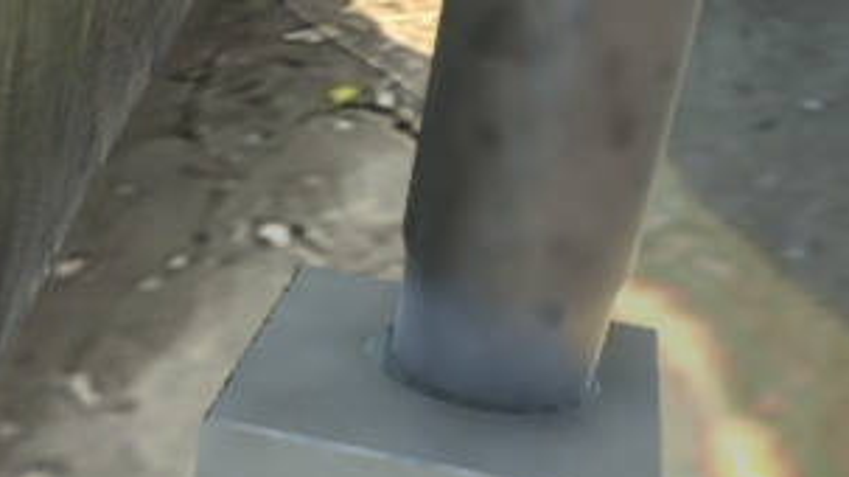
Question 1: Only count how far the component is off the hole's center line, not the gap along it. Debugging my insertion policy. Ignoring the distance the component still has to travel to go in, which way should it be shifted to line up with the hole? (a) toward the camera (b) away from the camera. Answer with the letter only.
b
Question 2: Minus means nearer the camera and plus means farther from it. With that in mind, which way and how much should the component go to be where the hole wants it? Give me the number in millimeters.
+1.8 mm
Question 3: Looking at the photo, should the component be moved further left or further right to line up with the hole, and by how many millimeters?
Further left, 1.0 mm
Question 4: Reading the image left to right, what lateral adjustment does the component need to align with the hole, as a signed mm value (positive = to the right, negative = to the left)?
-1.0 mm
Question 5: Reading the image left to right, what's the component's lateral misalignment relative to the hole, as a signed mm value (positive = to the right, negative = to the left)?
+1.0 mm
